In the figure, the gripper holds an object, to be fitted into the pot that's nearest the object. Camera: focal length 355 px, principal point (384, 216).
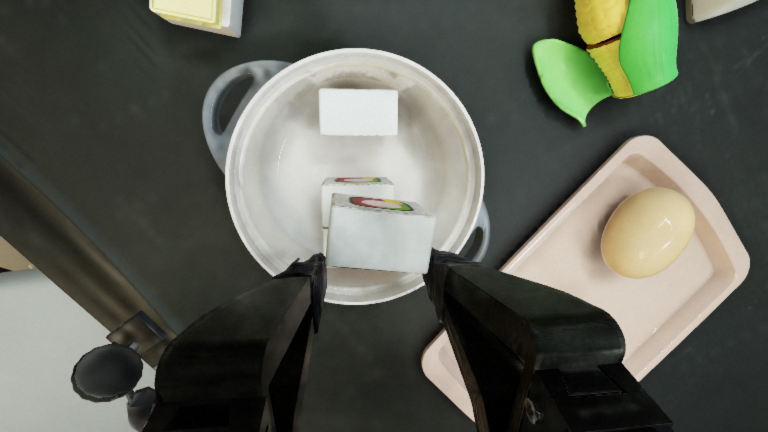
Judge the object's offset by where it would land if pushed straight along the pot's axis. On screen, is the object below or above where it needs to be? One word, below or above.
below
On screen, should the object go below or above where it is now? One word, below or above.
above
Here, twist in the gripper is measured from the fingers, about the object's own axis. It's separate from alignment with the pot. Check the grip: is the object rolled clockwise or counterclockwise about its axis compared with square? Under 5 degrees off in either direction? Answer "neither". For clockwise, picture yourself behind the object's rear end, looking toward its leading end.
Clockwise
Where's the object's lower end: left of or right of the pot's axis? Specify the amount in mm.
4.6 mm right
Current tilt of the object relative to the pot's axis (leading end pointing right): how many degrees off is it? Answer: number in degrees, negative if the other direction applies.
1.0
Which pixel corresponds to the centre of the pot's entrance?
(360, 187)
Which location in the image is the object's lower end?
(372, 220)
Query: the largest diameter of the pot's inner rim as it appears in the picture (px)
252
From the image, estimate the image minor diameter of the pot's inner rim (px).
248
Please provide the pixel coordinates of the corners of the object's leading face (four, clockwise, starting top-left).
(332, 192), (417, 201), (410, 246), (327, 238)
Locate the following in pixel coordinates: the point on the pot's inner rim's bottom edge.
(362, 302)
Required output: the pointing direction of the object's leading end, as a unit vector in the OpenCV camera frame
[-0.12, -0.20, 0.97]
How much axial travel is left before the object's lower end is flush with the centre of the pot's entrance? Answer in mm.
Can't tell exactly from nearly end-on: probably 0 to 12 mm. A look from the side would settle it.
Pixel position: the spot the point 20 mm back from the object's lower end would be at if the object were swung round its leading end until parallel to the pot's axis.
(377, 232)
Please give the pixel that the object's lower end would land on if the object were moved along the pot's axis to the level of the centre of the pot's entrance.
(371, 216)
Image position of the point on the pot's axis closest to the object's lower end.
(361, 189)
